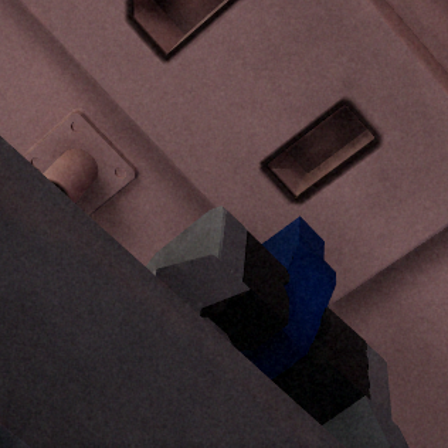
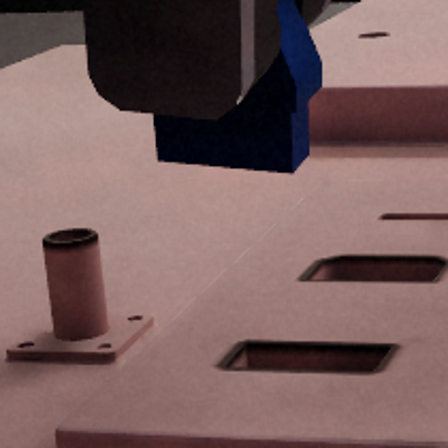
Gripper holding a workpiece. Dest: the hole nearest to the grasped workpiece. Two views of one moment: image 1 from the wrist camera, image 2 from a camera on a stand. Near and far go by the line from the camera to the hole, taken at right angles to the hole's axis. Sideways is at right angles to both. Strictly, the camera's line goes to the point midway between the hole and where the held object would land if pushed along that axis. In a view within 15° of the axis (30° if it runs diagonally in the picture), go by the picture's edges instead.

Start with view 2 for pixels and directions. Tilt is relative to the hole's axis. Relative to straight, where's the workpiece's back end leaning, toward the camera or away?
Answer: It's leaning toward the camera.

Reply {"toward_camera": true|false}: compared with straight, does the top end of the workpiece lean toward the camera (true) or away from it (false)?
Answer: {"toward_camera": true}

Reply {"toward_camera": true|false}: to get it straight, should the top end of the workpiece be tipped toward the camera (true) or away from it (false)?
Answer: {"toward_camera": false}

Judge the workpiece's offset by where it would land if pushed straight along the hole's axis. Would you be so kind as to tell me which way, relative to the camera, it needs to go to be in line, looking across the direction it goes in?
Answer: Away from the camera

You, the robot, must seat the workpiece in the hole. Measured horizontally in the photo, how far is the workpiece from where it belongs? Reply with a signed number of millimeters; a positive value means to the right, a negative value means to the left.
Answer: -7.2 mm

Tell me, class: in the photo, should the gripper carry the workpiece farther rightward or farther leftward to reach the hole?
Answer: It should carry it farther rightward.

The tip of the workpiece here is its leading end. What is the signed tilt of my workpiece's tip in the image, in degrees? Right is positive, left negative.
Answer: -2°

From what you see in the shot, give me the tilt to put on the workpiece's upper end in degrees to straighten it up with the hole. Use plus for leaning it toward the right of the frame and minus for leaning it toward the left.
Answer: -2°

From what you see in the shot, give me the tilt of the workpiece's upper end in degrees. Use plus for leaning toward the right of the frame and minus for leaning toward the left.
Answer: 2°

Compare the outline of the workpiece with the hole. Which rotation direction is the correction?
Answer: Counterclockwise
